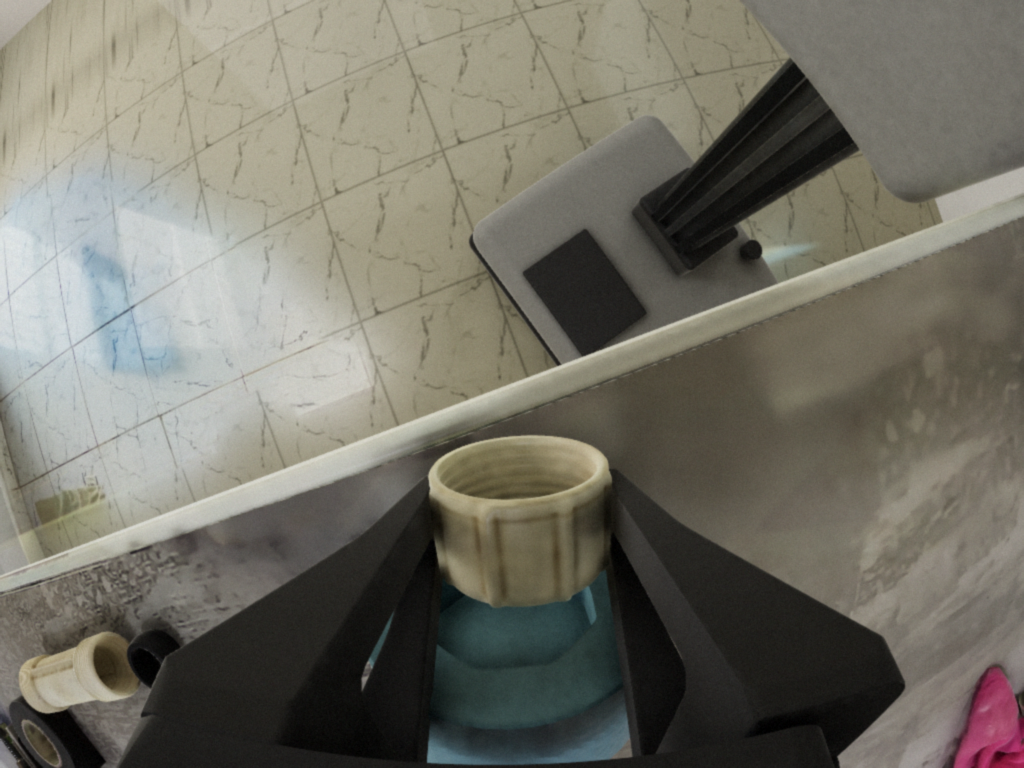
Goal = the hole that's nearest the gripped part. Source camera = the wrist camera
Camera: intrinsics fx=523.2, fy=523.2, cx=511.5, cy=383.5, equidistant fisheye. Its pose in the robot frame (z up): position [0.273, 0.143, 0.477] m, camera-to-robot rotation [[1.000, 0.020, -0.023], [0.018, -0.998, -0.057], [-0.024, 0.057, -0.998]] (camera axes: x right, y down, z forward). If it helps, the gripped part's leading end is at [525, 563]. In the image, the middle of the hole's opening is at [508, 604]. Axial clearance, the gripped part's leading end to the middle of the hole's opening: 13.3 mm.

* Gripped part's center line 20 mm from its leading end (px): [519, 485]
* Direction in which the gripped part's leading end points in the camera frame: [0.07, 0.97, 0.22]
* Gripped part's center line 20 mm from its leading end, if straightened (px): [519, 490]
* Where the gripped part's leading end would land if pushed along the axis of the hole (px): [528, 604]
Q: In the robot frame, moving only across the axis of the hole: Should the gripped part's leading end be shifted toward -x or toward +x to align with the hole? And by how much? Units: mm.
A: -x, 5 mm
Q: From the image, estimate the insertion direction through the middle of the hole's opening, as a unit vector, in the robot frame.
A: [0.08, -0.95, -0.29]
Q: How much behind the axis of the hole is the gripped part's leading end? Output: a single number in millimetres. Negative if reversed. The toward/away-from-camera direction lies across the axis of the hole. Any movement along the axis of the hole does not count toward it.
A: -1
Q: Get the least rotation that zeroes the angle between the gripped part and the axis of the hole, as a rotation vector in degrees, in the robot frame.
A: [7, 1, 0]
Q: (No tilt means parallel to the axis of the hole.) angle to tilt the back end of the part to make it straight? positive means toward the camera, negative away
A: +7°
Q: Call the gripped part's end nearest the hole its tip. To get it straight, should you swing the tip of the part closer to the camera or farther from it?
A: farther
